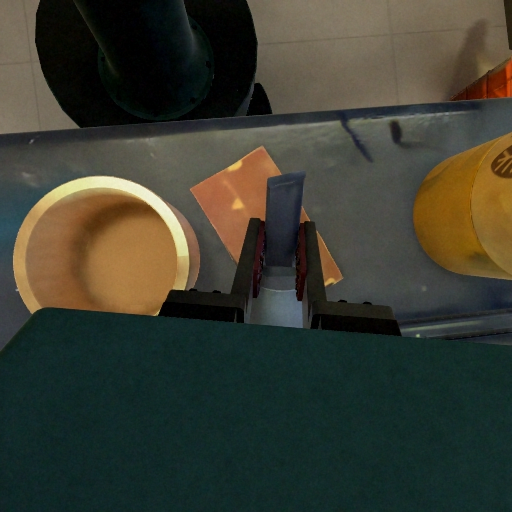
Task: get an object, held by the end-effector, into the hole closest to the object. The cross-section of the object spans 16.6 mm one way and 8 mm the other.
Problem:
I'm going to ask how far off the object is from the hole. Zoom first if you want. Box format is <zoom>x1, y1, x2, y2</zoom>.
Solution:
<zoom>180, 120, 350, 290</zoom>
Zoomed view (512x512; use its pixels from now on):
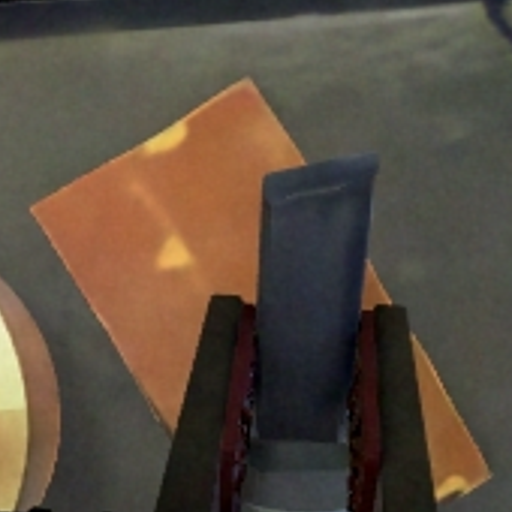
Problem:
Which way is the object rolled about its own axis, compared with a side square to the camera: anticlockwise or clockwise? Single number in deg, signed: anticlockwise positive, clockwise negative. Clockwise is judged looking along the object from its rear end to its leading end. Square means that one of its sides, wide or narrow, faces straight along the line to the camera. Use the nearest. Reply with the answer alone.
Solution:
0.8
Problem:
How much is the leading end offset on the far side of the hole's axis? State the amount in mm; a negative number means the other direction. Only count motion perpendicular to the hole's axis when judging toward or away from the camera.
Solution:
3.1
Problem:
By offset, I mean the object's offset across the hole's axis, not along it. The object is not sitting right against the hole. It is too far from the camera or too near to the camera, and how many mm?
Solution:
Too far from the camera, by 3.1 mm.
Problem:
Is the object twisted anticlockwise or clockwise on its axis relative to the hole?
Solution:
Clockwise
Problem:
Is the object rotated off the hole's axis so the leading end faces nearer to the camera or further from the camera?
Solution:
Further
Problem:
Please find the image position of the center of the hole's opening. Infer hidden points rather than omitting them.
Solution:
[299, 457]
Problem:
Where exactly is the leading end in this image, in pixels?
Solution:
[297, 433]
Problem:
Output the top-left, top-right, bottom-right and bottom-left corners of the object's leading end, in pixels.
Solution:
[252, 415], [345, 422], [344, 451], [249, 444]
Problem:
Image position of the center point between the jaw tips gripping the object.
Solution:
[304, 346]
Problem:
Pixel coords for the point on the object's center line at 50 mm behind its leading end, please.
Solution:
[319, 172]
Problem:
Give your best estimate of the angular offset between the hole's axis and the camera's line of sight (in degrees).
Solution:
58.8 deg
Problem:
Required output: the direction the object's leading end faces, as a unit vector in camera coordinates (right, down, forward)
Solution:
[-0.02, 0.78, 0.62]
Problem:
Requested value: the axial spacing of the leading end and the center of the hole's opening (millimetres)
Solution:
3.1 mm
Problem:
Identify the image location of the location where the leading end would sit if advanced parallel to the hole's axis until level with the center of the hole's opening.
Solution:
[296, 448]
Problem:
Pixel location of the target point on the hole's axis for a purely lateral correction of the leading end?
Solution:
[300, 442]
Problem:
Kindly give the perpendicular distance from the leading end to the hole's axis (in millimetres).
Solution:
3.1 mm
